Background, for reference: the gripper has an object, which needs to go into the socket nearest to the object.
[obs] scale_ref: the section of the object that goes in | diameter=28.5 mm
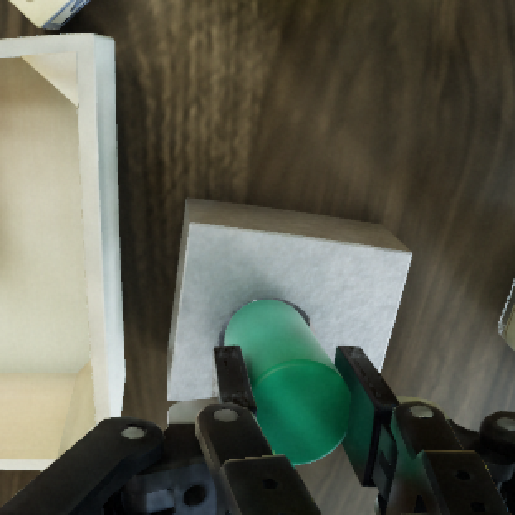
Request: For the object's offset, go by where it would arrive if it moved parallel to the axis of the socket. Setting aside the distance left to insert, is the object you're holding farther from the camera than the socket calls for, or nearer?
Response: Nearer

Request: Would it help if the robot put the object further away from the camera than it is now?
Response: Yes

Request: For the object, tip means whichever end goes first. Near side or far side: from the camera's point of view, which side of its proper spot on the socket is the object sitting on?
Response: Near side

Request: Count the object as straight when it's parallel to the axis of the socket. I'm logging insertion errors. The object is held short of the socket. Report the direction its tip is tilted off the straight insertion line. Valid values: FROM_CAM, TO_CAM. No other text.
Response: FROM_CAM
